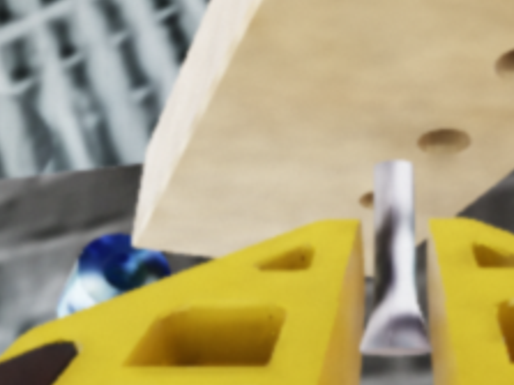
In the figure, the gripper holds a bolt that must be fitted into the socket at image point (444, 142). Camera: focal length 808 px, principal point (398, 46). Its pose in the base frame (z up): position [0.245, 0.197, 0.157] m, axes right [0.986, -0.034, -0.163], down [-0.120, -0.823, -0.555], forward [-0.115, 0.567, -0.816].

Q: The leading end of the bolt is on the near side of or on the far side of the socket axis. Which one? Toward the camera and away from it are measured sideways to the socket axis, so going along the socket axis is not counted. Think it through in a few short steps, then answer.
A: Leading end at (393, 166), socket at (444, 142)
Gap along the axis ≈ 7.6 mm
Pushed straight in, it lands at (392, 114)
Its miss has a component of 30.3 px to the near side
Scale that way ≈ 3.54 px/mm
Offset = 30.3 / 3.54 = 8.6 mm
Answer: Near side
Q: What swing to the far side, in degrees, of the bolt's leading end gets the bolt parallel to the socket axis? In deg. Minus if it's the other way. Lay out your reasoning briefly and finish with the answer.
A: Leading end at (393, 166)
20 mm back along its center line: (395, 333)
If it were straight, that would be at (397, 328)
The difference has a component of 6.7 px to the far side
At about 2.44 px/mm, that's 6.7 / 2.44 = 2.7 mm
Its back end leans asin(2.7 / 20) = 8° that way, so its leading end points to the near side
Answer: 8
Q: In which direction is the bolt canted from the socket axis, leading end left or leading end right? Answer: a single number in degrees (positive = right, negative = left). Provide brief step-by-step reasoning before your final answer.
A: Leading end at (393, 166)
20 mm back along its center line: (395, 333)
If it were straight, that would be at (397, 328)
The difference has a component of 3.5 px left
At about 8.77 px/mm, that's 3.5 / 8.77 = 0.4 mm
Its back end leans asin(0.4 / 20) = 1° that way, so its leading end points right
Answer: 1
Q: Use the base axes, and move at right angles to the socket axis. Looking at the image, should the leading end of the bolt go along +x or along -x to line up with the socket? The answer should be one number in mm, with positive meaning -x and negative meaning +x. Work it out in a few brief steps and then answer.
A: Move right ≈ 6.9 mm, along [0.99, -0.01, -0.12]
Move to the far side ≈ 8.6 mm, along [-0.12, 0.00, -0.99]
x: 6.9 × 0.99 + 8.6 × -0.12 = 5.8 mm
Answer: -5.8
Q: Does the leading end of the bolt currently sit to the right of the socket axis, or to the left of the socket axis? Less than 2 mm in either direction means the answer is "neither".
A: Left
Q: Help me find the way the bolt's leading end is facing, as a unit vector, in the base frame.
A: [0.04, 0.99, 0.13]
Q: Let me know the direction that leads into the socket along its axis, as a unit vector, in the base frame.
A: [0.01, 1.00, 0.00]
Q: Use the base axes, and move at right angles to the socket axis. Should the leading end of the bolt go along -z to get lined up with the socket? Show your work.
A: Move right ≈ 6.9 mm, along [0.99, -0.01, -0.12]
Move to the far side ≈ 8.6 mm, along [-0.12, 0.00, -0.99]
z: 6.9 × -0.12 + 8.6 × -0.99 = -9.3 mm
Answer: Yes
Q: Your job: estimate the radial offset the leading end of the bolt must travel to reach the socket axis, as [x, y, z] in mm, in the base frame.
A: [5.8, 0.0, -9.3]
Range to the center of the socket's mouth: 11.4 cm
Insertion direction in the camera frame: [-0.03, -0.82, 0.57]
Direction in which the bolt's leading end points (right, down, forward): [-0.01, -0.89, 0.45]
